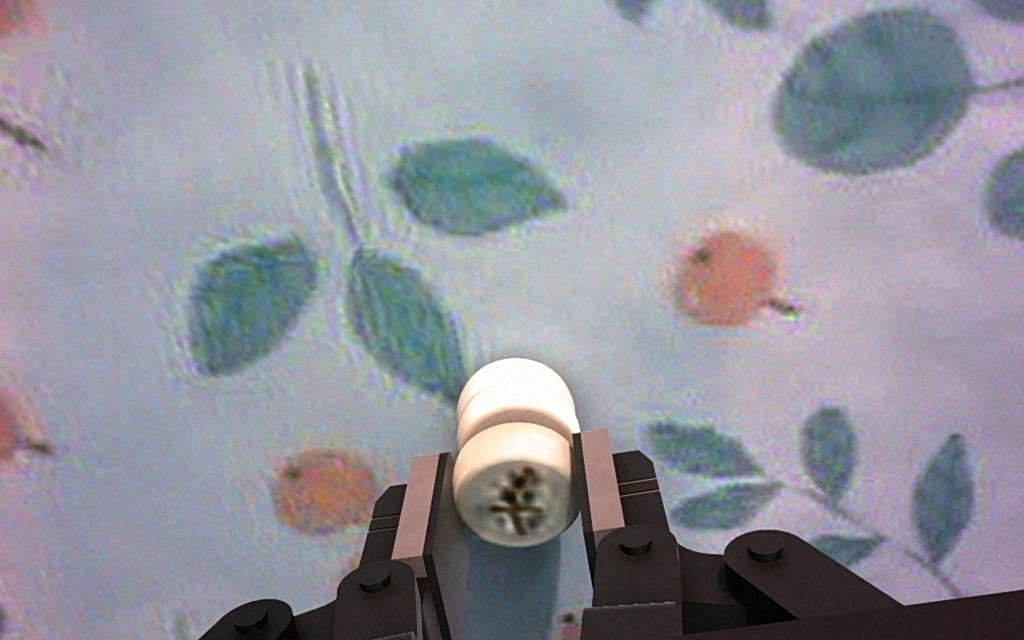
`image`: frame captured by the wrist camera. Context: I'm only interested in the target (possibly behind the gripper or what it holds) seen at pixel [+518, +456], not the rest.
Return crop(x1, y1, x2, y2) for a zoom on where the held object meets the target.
crop(390, 330, 630, 570)
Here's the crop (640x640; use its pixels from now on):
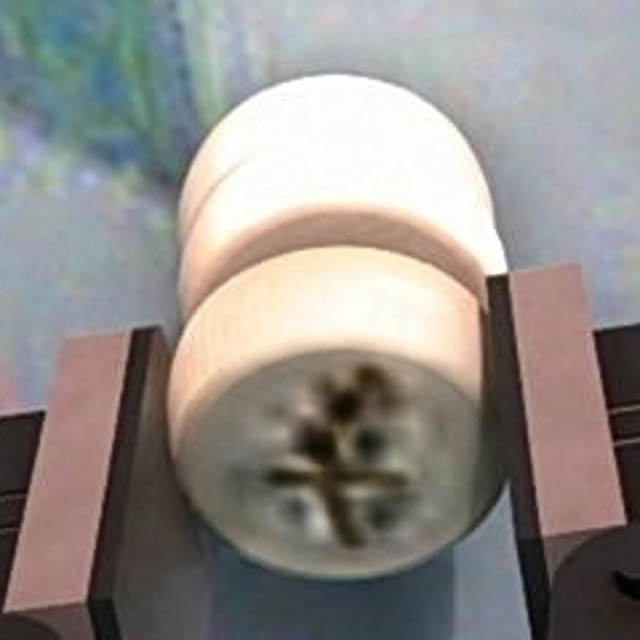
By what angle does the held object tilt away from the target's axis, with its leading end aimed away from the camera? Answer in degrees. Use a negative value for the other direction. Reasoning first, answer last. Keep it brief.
If it were straight, the held object would be seen about 34° from end-on
It's seen about 42° from end-on
Its tail end leans 42 - 34 = 8° further from the camera, so its leading end points nearer to the camera
Final answer: -8
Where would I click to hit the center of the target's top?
[343, 336]
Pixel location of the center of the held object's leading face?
[339, 367]
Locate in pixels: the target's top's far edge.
[345, 470]
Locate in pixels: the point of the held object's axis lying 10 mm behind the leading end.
[342, 464]
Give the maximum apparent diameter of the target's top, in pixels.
324 px
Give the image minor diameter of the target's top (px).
272 px
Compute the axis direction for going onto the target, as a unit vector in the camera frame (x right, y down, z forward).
[0.00, -0.44, 0.90]
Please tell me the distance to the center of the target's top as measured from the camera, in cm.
21.5 cm
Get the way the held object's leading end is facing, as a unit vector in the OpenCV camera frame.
[-0.02, -0.56, 0.83]
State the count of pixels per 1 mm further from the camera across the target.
11.5
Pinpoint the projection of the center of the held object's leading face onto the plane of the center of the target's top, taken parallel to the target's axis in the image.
[339, 338]
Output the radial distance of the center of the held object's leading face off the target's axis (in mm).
0.4 mm
